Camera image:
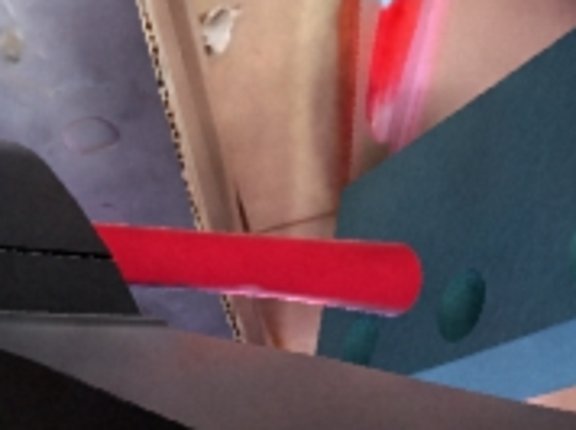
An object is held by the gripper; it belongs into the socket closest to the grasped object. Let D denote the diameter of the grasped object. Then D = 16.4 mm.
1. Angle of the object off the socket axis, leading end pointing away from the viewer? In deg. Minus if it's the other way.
18

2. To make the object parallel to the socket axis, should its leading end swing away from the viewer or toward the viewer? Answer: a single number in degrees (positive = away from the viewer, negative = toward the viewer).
-18

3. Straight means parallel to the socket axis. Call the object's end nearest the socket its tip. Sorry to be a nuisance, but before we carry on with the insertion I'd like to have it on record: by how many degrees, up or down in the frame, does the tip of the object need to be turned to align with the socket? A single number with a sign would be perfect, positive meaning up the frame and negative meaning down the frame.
-12°

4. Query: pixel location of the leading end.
(395, 279)

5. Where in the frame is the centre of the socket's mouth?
(460, 305)

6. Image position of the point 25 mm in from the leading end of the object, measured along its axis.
(309, 274)

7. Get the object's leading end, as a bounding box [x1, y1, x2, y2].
[370, 243, 421, 315]

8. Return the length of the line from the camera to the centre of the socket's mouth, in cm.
21.2 cm

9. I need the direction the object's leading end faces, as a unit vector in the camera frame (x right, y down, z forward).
[0.76, 0.17, 0.62]

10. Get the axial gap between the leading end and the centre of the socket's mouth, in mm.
20.4 mm

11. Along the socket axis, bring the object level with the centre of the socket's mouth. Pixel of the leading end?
(466, 305)

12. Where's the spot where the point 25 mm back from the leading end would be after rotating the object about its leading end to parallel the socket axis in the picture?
(298, 242)
